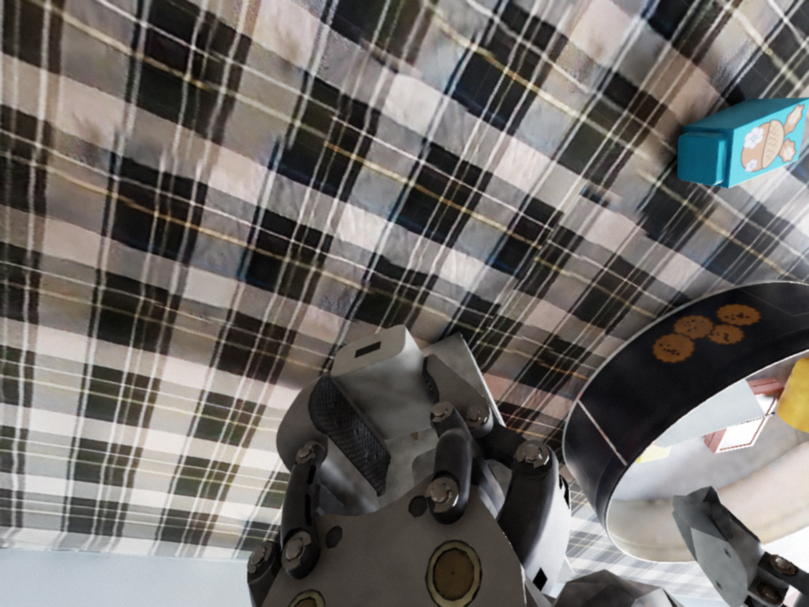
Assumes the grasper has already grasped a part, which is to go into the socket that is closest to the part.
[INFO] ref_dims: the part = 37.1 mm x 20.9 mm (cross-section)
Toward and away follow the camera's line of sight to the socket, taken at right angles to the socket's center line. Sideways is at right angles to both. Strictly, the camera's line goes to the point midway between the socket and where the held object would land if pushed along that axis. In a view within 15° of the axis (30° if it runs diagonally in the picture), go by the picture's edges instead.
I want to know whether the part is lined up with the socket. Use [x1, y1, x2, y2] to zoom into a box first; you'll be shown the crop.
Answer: [330, 300, 590, 560]
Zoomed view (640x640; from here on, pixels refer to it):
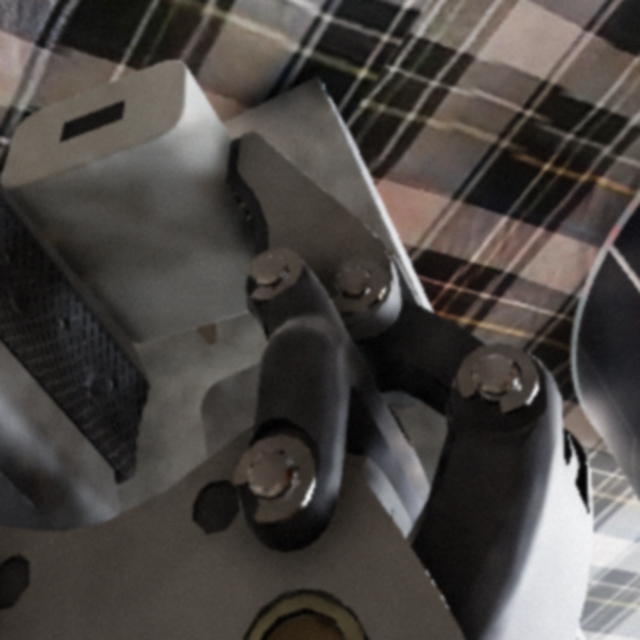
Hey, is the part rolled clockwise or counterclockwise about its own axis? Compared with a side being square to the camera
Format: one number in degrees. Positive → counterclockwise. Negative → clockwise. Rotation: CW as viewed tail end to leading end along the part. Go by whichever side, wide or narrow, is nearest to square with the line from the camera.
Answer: -28
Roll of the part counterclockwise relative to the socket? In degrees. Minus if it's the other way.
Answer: -9
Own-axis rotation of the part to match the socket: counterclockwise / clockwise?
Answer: Counterclockwise
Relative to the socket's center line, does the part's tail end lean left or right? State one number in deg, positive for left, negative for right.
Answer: -1
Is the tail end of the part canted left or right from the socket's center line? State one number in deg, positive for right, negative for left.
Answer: 1
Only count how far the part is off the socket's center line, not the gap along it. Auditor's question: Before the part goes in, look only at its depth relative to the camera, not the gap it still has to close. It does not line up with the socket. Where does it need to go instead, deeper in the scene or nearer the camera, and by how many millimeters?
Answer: Nearer the camera, 19.8 mm
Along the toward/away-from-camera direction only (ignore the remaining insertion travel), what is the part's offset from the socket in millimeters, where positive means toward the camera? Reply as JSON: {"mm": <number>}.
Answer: {"mm": -19.8}
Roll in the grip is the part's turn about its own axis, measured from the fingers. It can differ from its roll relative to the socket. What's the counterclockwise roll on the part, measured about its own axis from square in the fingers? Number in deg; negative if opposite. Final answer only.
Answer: -7
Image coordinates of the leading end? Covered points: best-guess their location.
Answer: (240, 327)
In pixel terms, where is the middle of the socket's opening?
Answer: (291, 401)
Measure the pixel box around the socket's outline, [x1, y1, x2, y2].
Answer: [197, 316, 400, 494]
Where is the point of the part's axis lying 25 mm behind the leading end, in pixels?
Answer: (188, 255)
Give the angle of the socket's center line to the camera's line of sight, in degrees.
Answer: 37
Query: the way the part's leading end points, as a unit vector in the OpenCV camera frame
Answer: [0.45, 0.76, 0.47]
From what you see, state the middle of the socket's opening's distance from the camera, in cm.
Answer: 18.7 cm
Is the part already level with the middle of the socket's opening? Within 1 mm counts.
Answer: No
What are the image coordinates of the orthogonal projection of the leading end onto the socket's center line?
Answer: (285, 393)
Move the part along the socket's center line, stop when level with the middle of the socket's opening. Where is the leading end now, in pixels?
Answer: (246, 335)
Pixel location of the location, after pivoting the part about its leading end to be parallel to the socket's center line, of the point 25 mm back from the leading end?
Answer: (187, 256)
